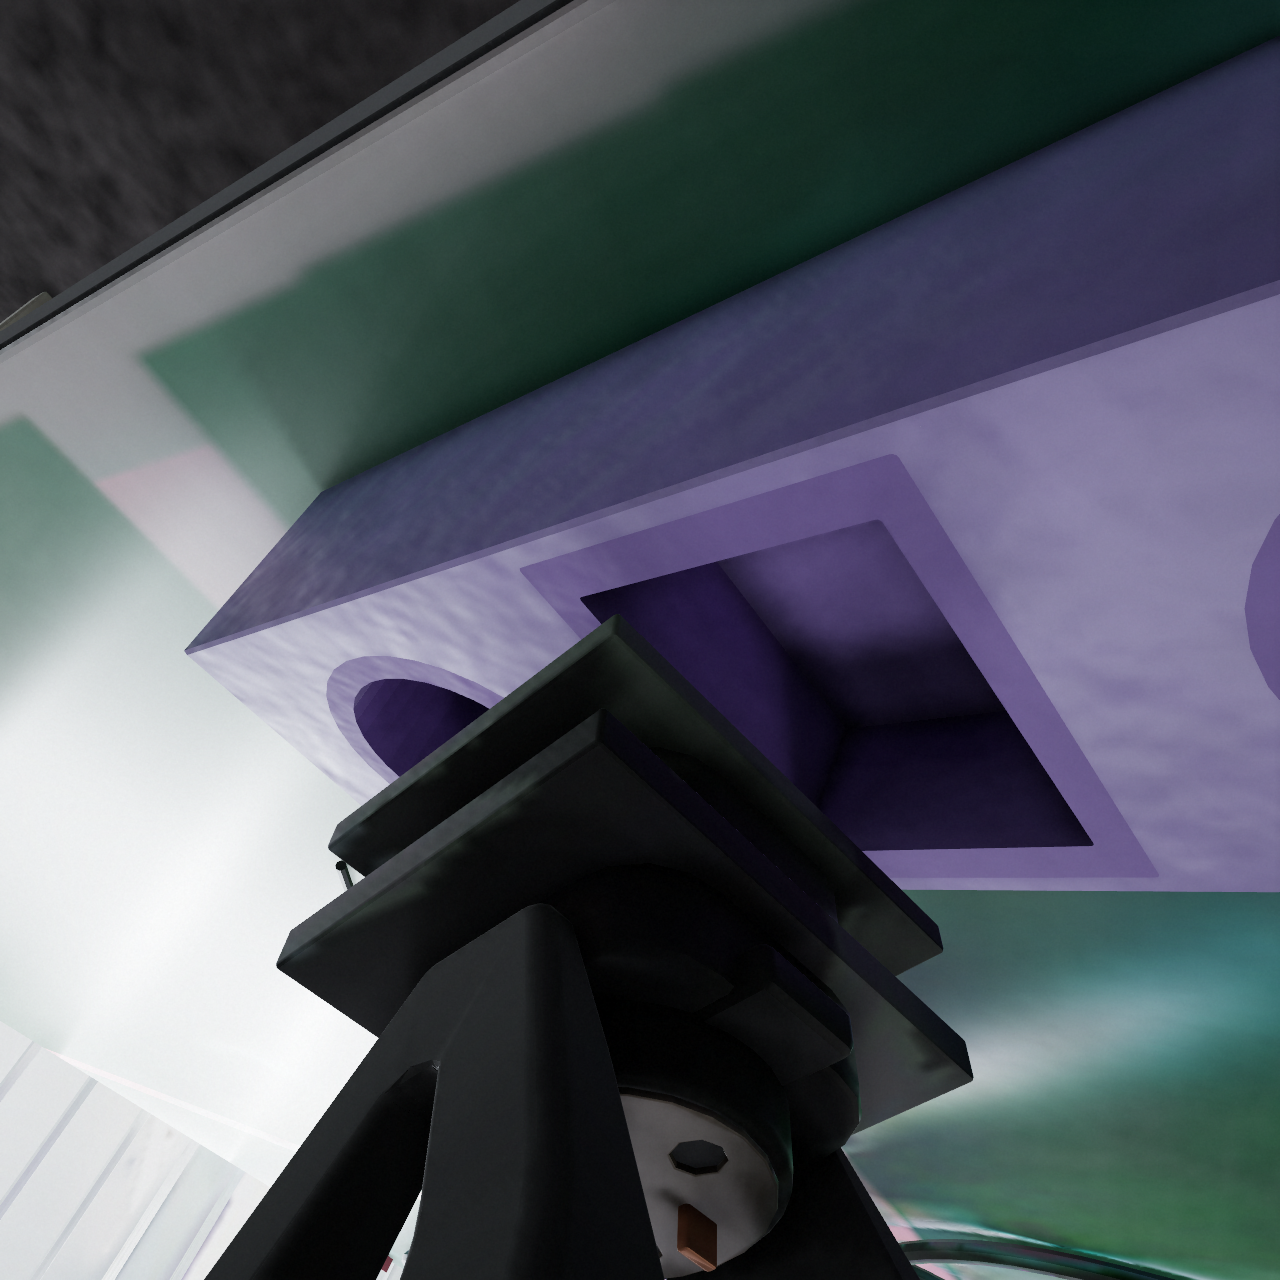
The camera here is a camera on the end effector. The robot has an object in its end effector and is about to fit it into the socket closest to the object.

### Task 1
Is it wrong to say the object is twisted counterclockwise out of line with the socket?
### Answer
No
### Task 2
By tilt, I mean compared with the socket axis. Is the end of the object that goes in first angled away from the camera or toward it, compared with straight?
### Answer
away
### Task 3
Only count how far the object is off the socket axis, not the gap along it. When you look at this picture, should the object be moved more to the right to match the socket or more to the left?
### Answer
right
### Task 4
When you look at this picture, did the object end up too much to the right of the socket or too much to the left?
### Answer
left
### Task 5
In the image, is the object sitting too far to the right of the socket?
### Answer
No
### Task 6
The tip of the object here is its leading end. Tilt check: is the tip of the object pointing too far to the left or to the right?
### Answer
left
